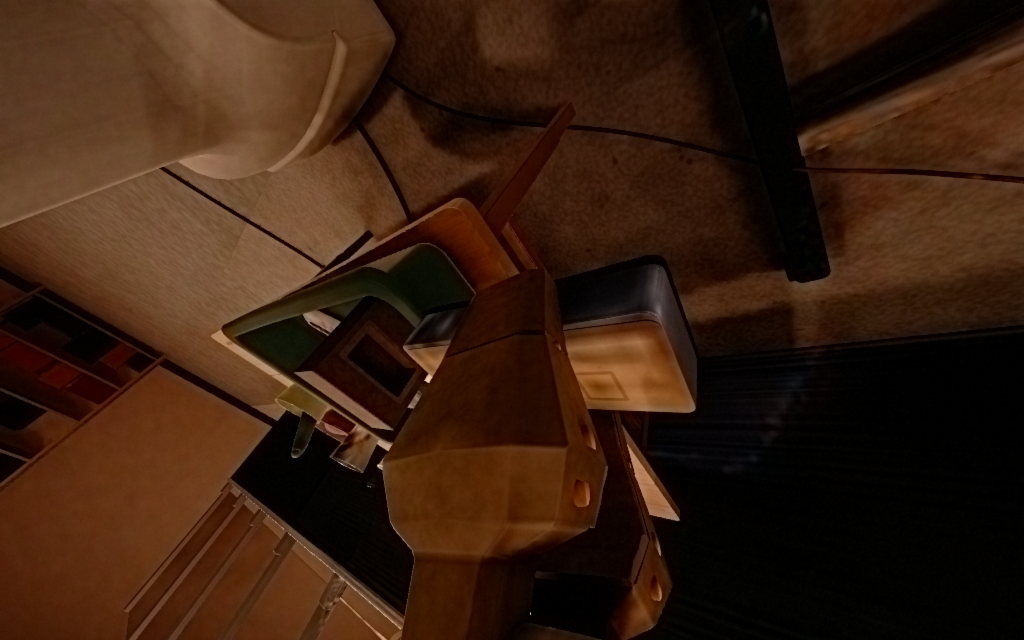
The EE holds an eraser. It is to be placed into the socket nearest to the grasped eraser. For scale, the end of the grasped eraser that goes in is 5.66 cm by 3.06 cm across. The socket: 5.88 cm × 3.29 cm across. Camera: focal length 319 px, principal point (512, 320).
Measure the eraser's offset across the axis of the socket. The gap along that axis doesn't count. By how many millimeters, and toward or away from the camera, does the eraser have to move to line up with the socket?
25 mm away from the camera.
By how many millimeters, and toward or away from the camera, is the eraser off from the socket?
25 mm toward the camera.
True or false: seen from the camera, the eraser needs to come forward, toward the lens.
False
